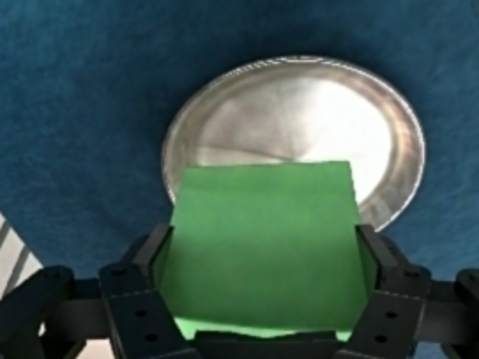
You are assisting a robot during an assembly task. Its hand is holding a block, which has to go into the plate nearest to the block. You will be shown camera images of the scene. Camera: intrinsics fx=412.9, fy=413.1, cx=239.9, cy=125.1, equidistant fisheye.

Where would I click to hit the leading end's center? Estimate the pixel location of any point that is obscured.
(266, 213)

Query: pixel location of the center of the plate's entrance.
(295, 178)

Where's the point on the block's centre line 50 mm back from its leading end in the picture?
(270, 305)

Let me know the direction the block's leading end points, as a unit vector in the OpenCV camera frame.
[0.02, -0.54, 0.84]

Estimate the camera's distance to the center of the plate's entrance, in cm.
21.4 cm

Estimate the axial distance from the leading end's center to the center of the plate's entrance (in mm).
26.8 mm

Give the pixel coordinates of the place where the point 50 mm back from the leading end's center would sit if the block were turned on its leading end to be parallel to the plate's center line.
(268, 308)

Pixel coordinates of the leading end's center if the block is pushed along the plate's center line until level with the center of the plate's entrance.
(266, 174)

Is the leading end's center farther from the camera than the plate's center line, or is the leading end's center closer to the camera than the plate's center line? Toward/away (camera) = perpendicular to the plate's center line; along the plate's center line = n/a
closer

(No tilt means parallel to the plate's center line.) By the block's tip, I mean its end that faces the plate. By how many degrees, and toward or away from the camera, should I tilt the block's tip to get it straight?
3 degrees, toward the camera.

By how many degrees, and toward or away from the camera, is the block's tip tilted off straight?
3 degrees, away from the camera.

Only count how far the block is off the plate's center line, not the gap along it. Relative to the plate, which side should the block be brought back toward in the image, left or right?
Right
